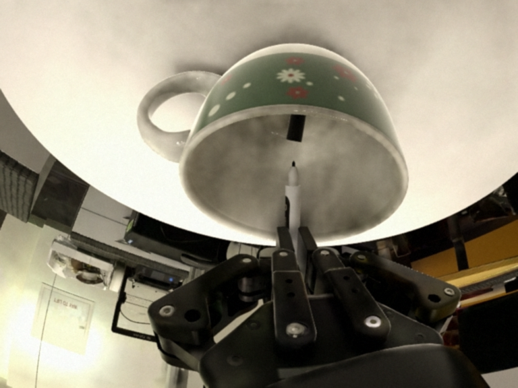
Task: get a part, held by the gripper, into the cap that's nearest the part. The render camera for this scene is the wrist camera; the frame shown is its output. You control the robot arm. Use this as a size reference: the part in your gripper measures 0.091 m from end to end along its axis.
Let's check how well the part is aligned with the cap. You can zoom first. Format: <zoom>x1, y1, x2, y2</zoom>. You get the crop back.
<zoom>240, 120, 340, 220</zoom>
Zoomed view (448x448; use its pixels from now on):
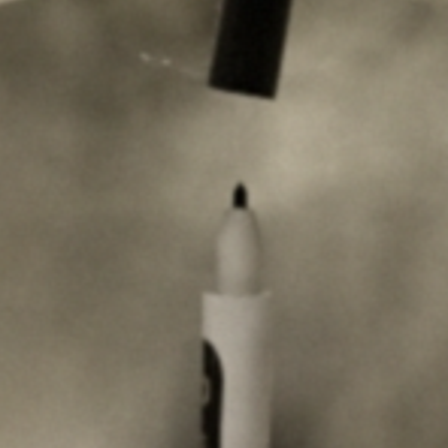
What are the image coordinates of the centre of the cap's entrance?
(240, 94)
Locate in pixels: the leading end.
(240, 180)
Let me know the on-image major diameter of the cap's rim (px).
53 px
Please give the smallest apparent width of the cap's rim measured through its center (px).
1 px
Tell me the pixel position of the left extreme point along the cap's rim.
(214, 89)
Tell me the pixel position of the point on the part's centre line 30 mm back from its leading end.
(235, 389)
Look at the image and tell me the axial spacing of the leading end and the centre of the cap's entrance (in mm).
12.1 mm
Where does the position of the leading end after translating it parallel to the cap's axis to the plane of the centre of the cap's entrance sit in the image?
(255, 97)
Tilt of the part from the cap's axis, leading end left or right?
Left
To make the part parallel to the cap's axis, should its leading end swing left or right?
Right
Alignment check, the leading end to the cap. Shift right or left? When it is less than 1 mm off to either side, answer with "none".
Left
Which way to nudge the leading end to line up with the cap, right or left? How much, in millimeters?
Left, 2.2 mm
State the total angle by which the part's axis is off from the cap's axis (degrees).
11 degrees
